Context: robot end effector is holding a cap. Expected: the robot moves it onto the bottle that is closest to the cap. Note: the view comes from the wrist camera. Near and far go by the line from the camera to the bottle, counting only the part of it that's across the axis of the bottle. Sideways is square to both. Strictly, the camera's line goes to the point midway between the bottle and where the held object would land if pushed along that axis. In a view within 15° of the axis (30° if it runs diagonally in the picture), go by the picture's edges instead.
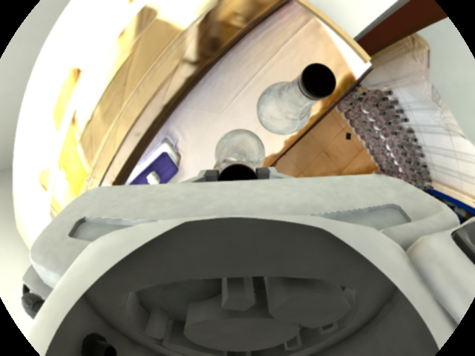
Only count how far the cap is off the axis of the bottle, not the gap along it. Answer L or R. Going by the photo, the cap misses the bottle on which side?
R
